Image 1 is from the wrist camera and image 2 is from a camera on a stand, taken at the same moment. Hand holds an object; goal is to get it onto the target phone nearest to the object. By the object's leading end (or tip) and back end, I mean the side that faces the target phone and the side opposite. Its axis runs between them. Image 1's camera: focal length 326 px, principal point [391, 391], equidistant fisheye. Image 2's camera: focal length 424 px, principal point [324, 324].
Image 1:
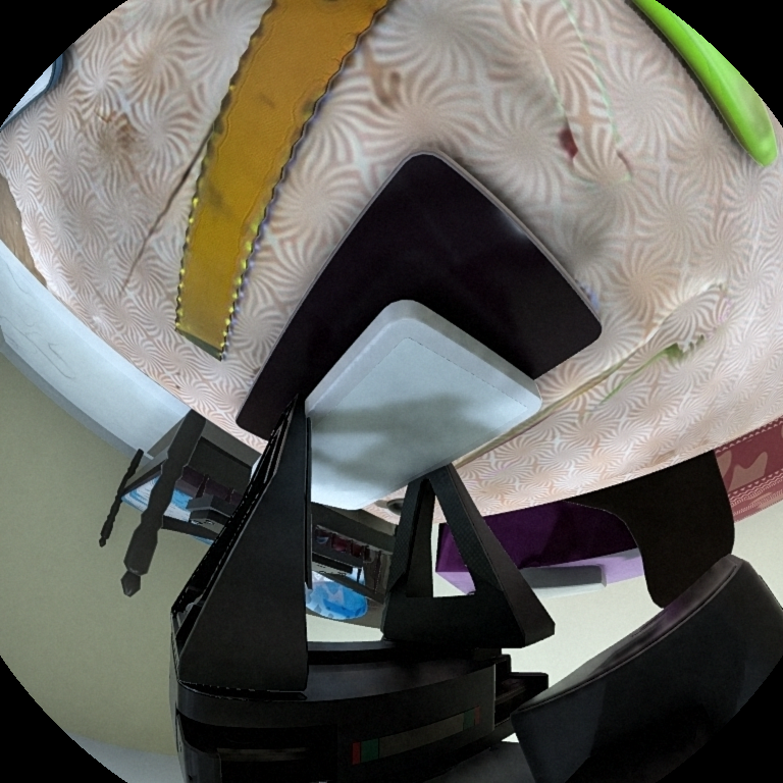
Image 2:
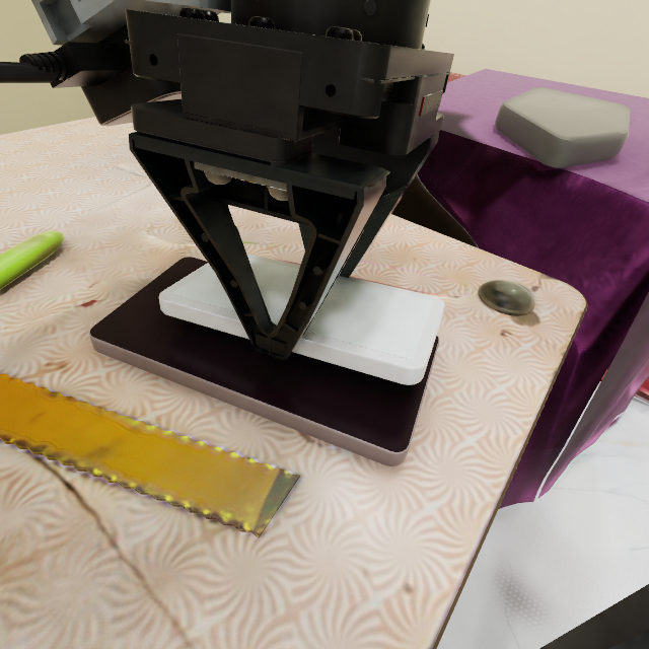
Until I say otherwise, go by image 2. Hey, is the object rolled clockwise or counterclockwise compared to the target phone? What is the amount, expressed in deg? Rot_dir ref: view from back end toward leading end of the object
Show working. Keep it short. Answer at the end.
Across its leading end, its midline runs from [196, 284] to [433, 346]
Matched to the target phone, that would run from [195, 285] to [433, 346]
So it's rolled about 1° clockwise
Final answer: clockwise, 1°
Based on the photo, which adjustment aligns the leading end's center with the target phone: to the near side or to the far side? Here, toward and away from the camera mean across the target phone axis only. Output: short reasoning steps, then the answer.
Image 2: leading end at [304, 313], target phone at [271, 333]
Image 1: leading end at [367, 438], target phone at [371, 390]
Let g be the gap along the axis, d the offset away from image 2's camera, and s the offset to the right in image 2
s ≈ 14.4 mm
In image 2 it looks 8.6 mm out along the axis: 0.74 g + 0.68 d - 0.03 s = 8.6
In image 1 it looks 2.1 mm across the axis (right is positive): 1.0 d - 0.03 s = 2.1
Solving: g = 9.9 mm, d = 2.5 mm
Final answer: near side
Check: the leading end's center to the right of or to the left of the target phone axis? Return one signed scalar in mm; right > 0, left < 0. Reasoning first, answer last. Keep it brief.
Leading end at [304, 313], target phone at [271, 333]
Gap along the axis ≈ 10.1 mm
Pushed straight on, it lands at [303, 330]
Its miss has a component of 32.3 px right
Scale that way ≈ 2.25 px/mm
Offset = 32.3 / 2.25 = 14.4 mm
Final answer: +14.4
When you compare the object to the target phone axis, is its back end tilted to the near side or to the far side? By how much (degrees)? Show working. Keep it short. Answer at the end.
Leading end at [304, 313]
10 mm back along its center line: [305, 292]
If it were straight, that would be at [305, 294]
The difference has a component of 2.2 px to the far side
At about 1.44 px/mm, that's 2.2 / 1.44 = 1.5 mm
Its back end leans asin(1.5 / 10) = 9° that way, so its leading end points to the near side
Final answer: far side, 9°
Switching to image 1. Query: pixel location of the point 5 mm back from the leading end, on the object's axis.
[367, 450]
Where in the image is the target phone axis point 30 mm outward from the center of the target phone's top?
[355, 469]
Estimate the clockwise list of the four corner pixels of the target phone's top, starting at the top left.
[419, 137], [611, 334], [356, 481], [231, 424]
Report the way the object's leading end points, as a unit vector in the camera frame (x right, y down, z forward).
[-0.03, -0.78, 0.63]
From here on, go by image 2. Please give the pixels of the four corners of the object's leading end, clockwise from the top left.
[154, 312], [229, 262], [443, 313], [419, 390]
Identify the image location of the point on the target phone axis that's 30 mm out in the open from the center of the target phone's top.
[271, 277]
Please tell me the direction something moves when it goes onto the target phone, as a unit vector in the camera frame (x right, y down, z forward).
[-0.08, 0.75, 0.66]
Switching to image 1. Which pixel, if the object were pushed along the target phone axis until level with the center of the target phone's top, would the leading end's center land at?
[372, 415]
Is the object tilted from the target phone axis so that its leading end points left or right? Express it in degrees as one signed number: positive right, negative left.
-9
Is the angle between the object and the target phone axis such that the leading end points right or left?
left
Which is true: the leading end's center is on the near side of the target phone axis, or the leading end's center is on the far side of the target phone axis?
far side
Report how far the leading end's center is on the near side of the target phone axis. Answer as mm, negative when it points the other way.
-14.4
